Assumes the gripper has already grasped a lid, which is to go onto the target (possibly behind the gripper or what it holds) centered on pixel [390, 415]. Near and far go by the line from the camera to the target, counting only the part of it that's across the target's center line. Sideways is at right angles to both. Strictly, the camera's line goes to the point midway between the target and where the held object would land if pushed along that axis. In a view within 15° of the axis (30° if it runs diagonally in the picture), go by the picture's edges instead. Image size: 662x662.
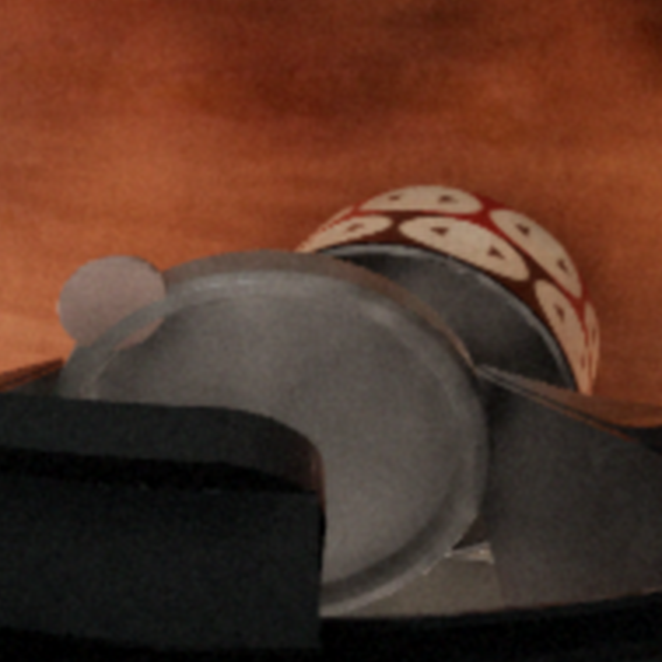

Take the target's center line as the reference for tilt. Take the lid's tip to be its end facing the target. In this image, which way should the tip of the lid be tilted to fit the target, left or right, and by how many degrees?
Right, 20 degrees
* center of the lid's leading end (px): (269, 437)
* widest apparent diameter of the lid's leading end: 428 px
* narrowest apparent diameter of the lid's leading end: 339 px
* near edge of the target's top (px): (489, 273)
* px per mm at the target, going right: 6.0
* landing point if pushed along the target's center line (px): (306, 393)
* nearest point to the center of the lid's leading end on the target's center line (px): (360, 463)
